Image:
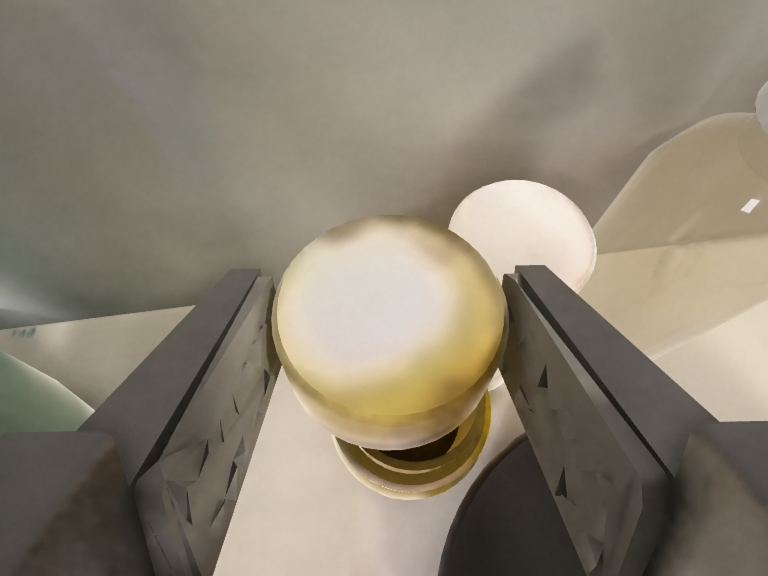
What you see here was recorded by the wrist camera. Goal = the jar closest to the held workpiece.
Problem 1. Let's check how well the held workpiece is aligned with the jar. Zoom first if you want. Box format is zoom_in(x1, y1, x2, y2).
zoom_in(180, 210, 540, 570)
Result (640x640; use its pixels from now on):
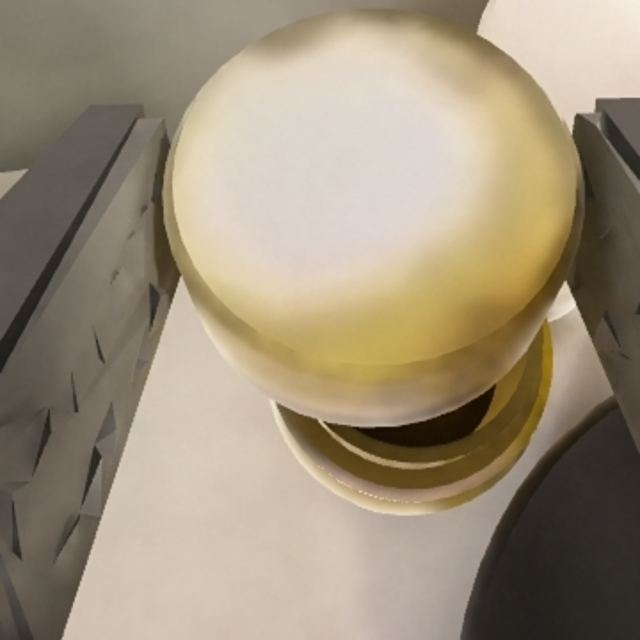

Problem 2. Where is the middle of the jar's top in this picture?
x=414, y=325

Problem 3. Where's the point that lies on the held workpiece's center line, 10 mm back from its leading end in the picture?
x=373, y=191

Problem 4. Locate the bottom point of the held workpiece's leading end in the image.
x=372, y=431

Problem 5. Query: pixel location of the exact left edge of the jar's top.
x=284, y=325

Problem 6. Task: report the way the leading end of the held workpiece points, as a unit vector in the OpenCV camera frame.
[-0.01, 0.51, 0.86]

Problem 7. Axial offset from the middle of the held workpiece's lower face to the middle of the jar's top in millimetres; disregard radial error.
Can't tell exactly when looking along the axis: probably 5 to 16 mm. A look from the side would help.

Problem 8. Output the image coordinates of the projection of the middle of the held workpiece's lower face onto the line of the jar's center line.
x=422, y=290

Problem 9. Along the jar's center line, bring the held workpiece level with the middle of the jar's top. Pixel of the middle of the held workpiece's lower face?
x=371, y=284

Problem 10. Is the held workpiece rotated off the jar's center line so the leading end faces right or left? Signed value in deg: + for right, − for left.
-1

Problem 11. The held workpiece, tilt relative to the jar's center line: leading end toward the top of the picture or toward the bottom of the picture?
down

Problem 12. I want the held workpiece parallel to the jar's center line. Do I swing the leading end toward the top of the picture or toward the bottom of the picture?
up

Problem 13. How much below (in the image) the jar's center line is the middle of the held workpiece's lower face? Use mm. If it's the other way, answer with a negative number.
-4

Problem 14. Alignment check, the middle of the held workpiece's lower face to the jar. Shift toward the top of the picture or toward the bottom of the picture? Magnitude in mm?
down, 4 mm

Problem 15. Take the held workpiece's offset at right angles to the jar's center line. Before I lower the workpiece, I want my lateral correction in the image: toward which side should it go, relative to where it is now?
The right.
